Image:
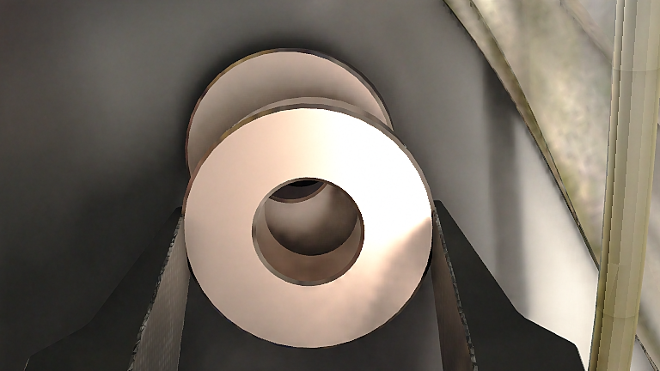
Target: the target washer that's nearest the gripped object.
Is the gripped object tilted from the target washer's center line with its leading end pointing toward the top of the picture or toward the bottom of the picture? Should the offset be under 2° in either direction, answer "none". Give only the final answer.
none

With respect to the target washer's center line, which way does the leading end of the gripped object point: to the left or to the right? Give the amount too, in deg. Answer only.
5° left

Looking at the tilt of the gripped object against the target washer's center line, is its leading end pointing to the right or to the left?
Left

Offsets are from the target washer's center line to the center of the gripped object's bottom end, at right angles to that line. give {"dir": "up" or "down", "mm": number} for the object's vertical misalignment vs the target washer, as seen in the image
{"dir": "down", "mm": 8}

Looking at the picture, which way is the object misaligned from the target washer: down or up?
Down

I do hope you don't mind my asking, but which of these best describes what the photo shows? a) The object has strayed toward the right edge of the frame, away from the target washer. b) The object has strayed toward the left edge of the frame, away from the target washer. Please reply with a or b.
a

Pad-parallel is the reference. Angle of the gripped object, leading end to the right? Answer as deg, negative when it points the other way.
0

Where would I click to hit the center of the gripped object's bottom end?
[311, 211]

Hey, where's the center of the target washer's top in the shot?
[288, 157]

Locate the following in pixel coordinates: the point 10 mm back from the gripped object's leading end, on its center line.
[309, 226]

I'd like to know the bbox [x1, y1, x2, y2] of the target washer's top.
[184, 48, 396, 260]

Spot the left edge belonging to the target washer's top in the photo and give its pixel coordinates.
[183, 155]

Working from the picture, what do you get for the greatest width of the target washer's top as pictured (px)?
215

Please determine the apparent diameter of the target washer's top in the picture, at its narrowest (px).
208

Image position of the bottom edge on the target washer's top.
[289, 260]

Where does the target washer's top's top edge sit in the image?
[287, 46]

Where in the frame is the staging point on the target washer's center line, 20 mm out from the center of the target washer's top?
[269, 176]

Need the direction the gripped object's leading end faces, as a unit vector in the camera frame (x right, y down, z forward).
[0.01, -0.21, 0.98]

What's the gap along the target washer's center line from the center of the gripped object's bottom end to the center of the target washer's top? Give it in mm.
Can't tell exactly from nearly end-on: roughly 2 to 16 mm. A side view would help.

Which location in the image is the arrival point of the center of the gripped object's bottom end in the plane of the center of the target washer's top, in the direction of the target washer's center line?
[316, 200]

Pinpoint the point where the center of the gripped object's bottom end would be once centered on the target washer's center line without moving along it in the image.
[281, 164]

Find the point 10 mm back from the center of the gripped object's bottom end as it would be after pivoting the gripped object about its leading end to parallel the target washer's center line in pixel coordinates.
[303, 225]

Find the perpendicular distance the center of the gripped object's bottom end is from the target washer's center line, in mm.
10
